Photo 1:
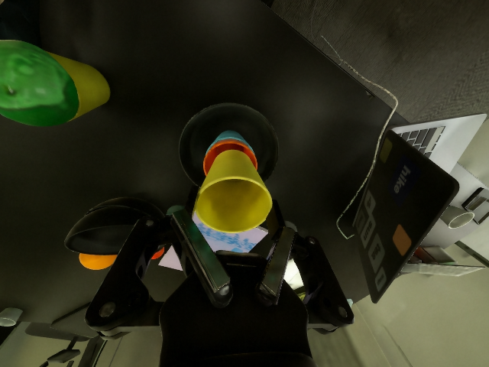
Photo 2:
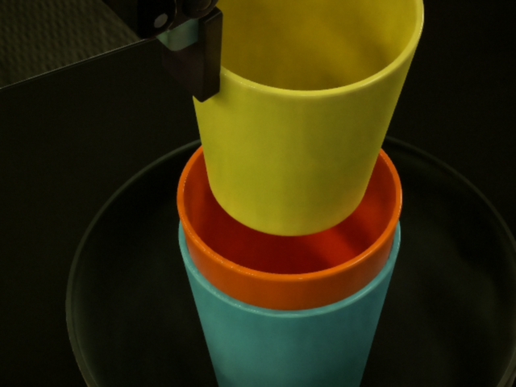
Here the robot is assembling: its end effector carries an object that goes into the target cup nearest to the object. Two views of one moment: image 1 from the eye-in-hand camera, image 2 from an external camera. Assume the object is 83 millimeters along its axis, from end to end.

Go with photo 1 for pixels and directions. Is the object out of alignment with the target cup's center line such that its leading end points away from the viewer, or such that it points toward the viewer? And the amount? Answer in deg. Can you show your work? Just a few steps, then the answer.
Leading end at (232, 167)
50 mm back along its center line: (233, 188)
If it were straight, that would be at (233, 186)
The difference has a component of 2.2 px away from the viewer
At about 0.71 px/mm, that's 2.2 / 0.71 = 3.1 mm
Its back end leans asin(3.1 / 50) = 4° that way, so its leading end points toward the viewer
Answer: Toward, 4°
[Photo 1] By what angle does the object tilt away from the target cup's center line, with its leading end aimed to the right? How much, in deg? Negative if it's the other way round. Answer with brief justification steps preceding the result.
Leading end at (232, 167)
50 mm back along its center line: (233, 188)
If it were straight, that would be at (233, 186)
The difference has a component of 0.2 px to the left
At about 0.86 px/mm, that's 0.2 / 0.86 = 0.2 mm
Its back end leans asin(0.2 / 50) = 0° that way
Answer: 0
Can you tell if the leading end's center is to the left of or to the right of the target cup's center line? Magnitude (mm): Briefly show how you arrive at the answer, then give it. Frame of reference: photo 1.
Leading end at (232, 167), target cup at (230, 167)
Gap along the axis ≈ 3.7 mm
Pushed straight in, it lands at (232, 165)
Its miss has a component of 2.1 px to the right
Scale that way ≈ 0.69 px/mm
Offset = 2.1 / 0.69 = 3.0 mm
Answer: Right, 3.0 mm
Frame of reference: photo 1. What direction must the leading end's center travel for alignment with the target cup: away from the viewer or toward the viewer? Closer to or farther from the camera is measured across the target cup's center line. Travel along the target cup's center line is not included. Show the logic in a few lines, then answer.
Photo 1: leading end at (232, 167), target cup at (230, 167)
Photo 2: leading end at (287, 177), target cup at (289, 193)
Let g be the gap along the axis, d the offset away from photo 1's camera, and s the offset to the right in photo 1
s ≈ 3.0 mm
In photo 1 it looks -1.2 mm out along the axis: 0.46 g + 0.89 d - 0.01 s = -1.2
In photo 2 it looks 5.6 mm out along the axis: 0.68 g - 0.43 d + 0.6 s = 5.6
Solving: g = 3.6 mm, d = -3.2 mm
Answer: Away
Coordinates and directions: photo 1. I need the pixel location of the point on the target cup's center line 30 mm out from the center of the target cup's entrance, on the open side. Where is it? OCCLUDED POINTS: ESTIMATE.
(230, 178)
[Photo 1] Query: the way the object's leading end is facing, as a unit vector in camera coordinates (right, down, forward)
[-0.08, -0.59, 0.80]
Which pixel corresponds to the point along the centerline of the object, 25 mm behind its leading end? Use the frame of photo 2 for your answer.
(291, 128)
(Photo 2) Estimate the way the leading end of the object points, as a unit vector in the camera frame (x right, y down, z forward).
[-0.04, 0.64, 0.76]
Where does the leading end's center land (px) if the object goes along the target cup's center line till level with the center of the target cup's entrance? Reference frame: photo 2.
(287, 184)
